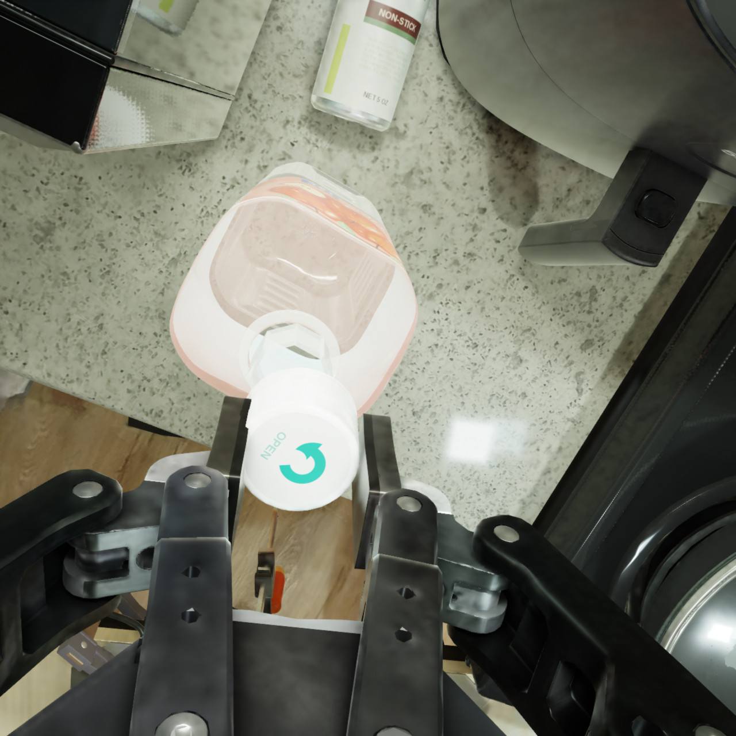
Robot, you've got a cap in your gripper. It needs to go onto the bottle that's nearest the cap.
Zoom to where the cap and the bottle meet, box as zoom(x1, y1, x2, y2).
zoom(200, 270, 430, 500)
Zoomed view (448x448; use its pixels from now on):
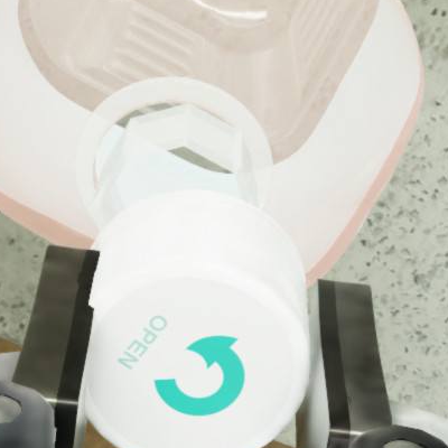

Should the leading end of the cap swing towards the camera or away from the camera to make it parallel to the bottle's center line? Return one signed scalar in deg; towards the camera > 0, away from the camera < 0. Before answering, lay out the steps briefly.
Leading end at [195, 289]
20 mm back along its center line: [189, 358]
If it were straight, that would be at [189, 356]
The difference has a component of 1.9 px away from the camera
At about 7.18 px/mm, that's 1.9 / 7.18 = 0.3 mm
Its tail end leans asin(0.3 / 20) = 1° that way, so its leading end points towards the camera
=> -1

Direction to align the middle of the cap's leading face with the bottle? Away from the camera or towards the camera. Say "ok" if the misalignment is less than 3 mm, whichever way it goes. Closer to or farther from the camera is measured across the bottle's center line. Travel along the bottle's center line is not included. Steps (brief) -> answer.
Leading end at [195, 289], bottle at [176, 216]
Gap along the axis ≈ 17.3 mm
Pushed straight on, it lands at [198, 241]
Its miss has a component of 22.9 px away from the camera
Scale that way ≈ 6.14 px/mm
Offset = 22.9 / 6.14 = 3.7 mm
=> Towards

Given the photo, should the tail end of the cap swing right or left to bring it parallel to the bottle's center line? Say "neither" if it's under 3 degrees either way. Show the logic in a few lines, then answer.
Leading end at [195, 289]
20 mm back along its center line: [189, 358]
If it were straight, that would be at [189, 356]
The difference has a component of 0.0 px left
At about 8.05 px/mm, that's 0.0 / 8.05 = 0.0 mm
Its tail end leans asin(0.0 / 20) = 0° that way
=> neither

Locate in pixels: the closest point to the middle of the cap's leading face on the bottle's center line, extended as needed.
[170, 262]
